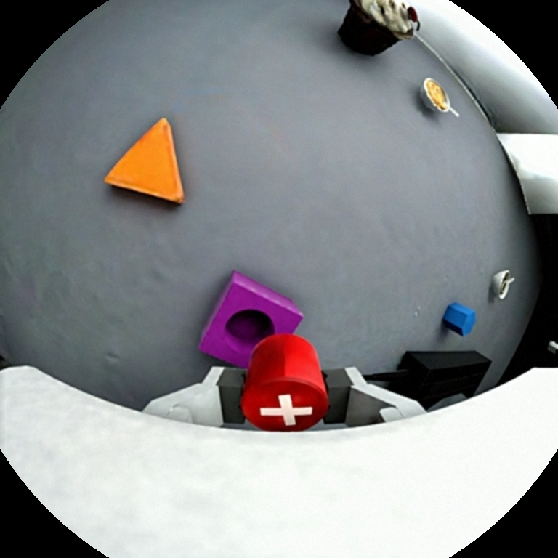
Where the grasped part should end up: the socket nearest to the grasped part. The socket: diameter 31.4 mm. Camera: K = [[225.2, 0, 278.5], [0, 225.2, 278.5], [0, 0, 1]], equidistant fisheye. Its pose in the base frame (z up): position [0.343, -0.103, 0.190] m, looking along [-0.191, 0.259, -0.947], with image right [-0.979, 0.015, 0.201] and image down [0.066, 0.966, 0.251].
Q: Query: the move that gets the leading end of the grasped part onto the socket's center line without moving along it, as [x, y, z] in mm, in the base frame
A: [12.7, 4.0, 0.0]

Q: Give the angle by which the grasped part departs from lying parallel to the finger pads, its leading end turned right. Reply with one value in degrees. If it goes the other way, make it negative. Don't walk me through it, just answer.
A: 0

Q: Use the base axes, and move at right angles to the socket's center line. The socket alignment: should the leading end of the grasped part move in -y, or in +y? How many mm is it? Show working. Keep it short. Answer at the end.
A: Move right ≈ -13.2 mm, along [-0.98, -0.19, 0.00]
Move away from the camera ≈ 1.5 mm, along [-0.19, 0.98, 0.00]
y: -13.2 × -0.19 + 1.5 × 0.98 = 4.0 mm
Answer: +y, 4.0 mm

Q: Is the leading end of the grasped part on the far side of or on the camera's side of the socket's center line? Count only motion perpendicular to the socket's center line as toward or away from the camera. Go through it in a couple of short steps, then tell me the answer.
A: Leading end at (283, 361), socket at (249, 332)
Gap along the axis ≈ 39.0 mm
Pushed straight in, it lands at (269, 325)
Its miss has a component of 2.2 px towards the camera
Scale that way ≈ 1.43 px/mm
Offset = 2.2 / 1.43 = 1.5 mm
Answer: Camera's side

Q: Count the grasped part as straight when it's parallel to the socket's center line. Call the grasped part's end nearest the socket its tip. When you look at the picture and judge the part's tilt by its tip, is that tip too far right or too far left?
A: The tip is too far right.

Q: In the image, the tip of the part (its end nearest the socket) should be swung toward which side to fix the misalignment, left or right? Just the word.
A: left

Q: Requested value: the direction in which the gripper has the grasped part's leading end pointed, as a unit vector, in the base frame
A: [-0.21, 0.01, -0.98]

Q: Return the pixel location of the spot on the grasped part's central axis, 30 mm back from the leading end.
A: (284, 409)

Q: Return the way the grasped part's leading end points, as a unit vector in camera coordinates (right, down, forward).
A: [0.01, -0.25, 0.97]

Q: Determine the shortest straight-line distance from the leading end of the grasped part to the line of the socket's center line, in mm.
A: 13.3 mm
